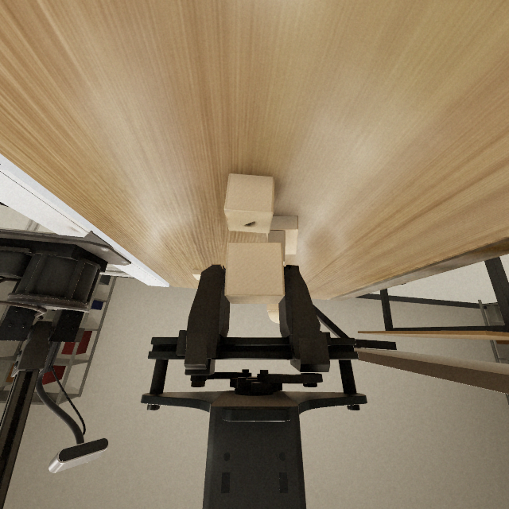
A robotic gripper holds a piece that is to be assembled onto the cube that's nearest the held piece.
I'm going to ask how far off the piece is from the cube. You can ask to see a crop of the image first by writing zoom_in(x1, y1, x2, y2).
zoom_in(170, 160, 330, 320)
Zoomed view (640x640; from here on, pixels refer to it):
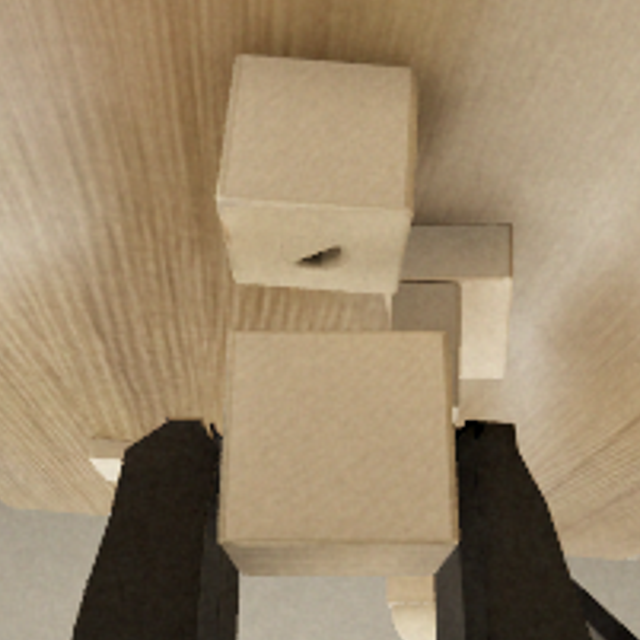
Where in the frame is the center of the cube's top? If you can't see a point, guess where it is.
(314, 254)
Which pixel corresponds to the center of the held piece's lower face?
(339, 368)
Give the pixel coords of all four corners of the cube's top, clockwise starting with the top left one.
(213, 201), (414, 215), (397, 297), (231, 285)
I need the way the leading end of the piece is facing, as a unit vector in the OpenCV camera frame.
[0.00, -0.94, 0.35]
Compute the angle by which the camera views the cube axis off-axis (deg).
61.5
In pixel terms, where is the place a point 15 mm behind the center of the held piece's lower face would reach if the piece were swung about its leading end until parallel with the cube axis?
(332, 462)
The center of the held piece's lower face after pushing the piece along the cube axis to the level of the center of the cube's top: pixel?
(349, 234)
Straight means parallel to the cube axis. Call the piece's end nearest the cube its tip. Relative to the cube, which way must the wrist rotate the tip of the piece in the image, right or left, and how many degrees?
Right, 4.0 degrees
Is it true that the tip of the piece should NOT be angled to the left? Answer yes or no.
yes
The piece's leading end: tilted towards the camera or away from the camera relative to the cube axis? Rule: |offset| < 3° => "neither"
neither
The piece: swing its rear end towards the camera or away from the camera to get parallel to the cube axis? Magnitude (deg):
0.6° away
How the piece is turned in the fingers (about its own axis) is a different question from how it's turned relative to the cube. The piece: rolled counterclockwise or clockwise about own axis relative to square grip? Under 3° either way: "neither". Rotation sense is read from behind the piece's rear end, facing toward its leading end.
neither
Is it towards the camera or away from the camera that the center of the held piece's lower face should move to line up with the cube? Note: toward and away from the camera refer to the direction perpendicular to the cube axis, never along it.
away
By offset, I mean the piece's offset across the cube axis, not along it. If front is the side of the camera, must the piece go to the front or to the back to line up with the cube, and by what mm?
To the back, 7.8 mm.
